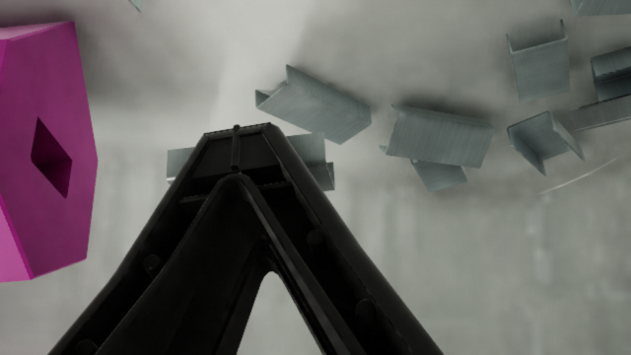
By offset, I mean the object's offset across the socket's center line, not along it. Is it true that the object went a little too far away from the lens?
No

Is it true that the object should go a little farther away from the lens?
Yes

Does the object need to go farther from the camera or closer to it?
Farther from the camera, by 2 mm.

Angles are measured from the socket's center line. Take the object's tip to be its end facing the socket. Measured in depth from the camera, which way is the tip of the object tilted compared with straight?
Away from the camera

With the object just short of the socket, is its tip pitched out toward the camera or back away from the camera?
Back away from the camera

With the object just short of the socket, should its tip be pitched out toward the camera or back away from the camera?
Out toward the camera

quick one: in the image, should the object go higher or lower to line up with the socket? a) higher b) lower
a

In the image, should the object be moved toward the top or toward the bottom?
Top

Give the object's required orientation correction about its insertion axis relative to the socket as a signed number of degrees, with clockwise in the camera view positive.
5°

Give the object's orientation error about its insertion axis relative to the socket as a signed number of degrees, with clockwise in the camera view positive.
-5°
